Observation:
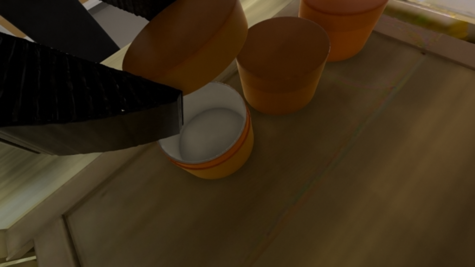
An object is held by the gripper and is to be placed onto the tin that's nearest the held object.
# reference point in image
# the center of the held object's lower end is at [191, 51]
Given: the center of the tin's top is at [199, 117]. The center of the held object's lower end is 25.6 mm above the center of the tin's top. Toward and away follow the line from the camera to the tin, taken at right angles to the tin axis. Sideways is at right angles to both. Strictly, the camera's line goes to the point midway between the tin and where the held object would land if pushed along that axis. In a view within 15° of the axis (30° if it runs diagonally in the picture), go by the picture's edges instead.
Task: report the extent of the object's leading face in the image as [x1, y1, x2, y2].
[143, 10, 248, 99]
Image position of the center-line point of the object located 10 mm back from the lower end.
[175, 29]
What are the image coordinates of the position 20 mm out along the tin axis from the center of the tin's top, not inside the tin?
[182, 92]
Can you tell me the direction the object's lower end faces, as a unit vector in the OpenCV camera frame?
[0.39, 0.46, 0.79]
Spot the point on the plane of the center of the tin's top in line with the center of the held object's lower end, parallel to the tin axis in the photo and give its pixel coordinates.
[209, 90]
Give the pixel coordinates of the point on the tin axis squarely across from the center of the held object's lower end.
[176, 83]
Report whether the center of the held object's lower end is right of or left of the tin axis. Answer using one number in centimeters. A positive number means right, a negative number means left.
1.15
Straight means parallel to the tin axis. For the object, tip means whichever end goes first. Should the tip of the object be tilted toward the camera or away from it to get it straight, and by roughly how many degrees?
Away from the camera, 10°
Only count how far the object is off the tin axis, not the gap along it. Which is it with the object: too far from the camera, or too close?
Too far from the camera, 13.7 mm.
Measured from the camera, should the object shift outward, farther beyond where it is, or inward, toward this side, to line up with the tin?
Inward
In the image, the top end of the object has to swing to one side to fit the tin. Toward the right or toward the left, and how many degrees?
Toward the right, 11°
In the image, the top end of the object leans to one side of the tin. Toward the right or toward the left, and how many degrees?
Toward the left, 11°
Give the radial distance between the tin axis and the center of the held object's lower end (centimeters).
1.79
